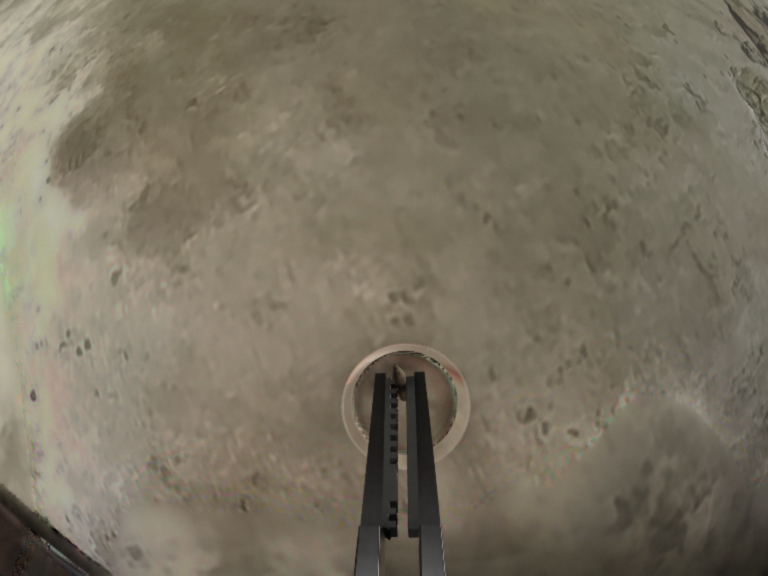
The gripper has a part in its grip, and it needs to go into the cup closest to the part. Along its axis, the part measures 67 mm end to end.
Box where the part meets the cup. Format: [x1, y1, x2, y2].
[270, 190, 550, 470]
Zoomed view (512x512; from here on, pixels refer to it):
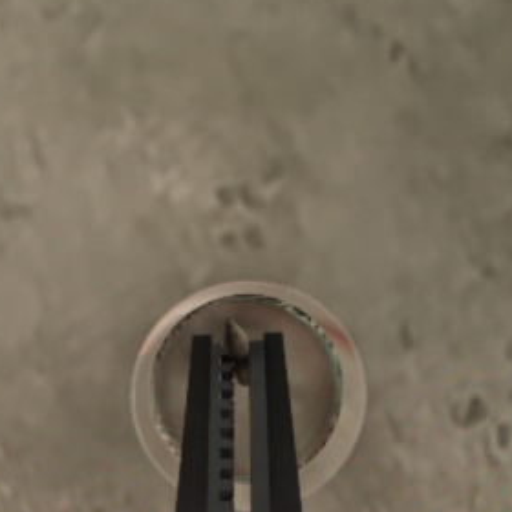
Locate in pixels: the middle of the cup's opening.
(249, 397)
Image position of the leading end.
(246, 378)
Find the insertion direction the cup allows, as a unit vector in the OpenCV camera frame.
[0.03, 0.23, 0.97]
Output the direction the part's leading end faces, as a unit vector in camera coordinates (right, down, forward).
[0.09, 0.41, 0.91]
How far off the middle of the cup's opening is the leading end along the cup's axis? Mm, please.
Can't tell exactly when looking along the axis: probably 0 to 7 mm. A look from the side would help.
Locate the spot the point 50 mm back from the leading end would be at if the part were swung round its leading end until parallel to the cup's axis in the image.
(251, 391)
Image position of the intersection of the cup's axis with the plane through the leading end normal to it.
(249, 397)
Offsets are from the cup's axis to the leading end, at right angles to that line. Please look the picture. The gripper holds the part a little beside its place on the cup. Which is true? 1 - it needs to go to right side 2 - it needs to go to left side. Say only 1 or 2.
1
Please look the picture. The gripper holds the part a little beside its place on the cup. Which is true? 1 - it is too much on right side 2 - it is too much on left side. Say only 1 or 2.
2
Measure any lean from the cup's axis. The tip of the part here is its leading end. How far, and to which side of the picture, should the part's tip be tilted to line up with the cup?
3° to the left
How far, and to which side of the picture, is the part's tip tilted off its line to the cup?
3° to the right
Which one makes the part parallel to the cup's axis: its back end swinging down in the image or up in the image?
Down
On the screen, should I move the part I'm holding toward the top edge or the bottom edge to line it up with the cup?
bottom
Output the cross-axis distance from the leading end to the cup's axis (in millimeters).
5.0 mm
